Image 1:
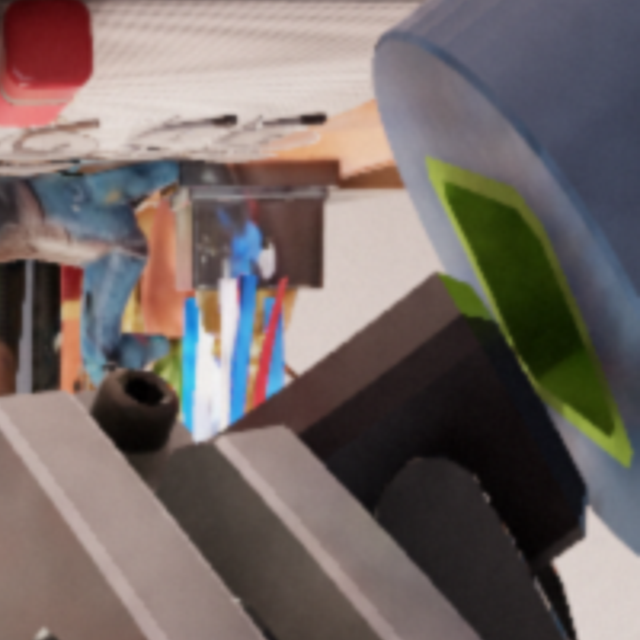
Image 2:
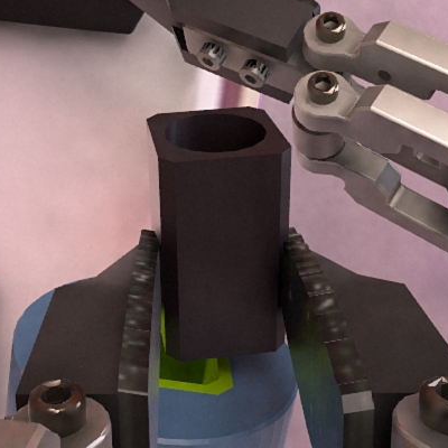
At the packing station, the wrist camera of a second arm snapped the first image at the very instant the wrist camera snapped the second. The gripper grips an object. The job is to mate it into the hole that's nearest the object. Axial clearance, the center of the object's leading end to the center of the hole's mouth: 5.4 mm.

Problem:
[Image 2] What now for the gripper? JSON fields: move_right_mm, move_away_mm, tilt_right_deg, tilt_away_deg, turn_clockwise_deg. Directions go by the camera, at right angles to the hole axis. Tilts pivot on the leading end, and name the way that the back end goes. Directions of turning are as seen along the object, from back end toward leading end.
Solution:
{"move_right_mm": -10.3, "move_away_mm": -0.1, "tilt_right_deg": 9, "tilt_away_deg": 8, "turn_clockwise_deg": 8}

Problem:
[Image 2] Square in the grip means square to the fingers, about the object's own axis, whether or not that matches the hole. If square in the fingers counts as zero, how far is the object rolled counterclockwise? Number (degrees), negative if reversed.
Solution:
8
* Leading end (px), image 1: (529, 382)
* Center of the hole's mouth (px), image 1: (528, 303)
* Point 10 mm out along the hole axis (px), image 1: (439, 369)
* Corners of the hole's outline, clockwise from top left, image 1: (434, 176), (527, 213), (623, 448), (526, 374)
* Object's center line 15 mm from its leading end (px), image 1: (381, 490)
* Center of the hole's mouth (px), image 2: (157, 342)
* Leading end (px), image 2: (216, 327)
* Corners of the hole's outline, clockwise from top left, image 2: (103, 303), (212, 319), (220, 387), (91, 369)
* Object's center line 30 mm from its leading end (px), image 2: (215, 180)
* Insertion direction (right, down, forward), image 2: [-0.14, 0.95, 0.27]
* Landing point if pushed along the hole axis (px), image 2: (211, 353)
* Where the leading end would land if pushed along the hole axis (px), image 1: (580, 343)
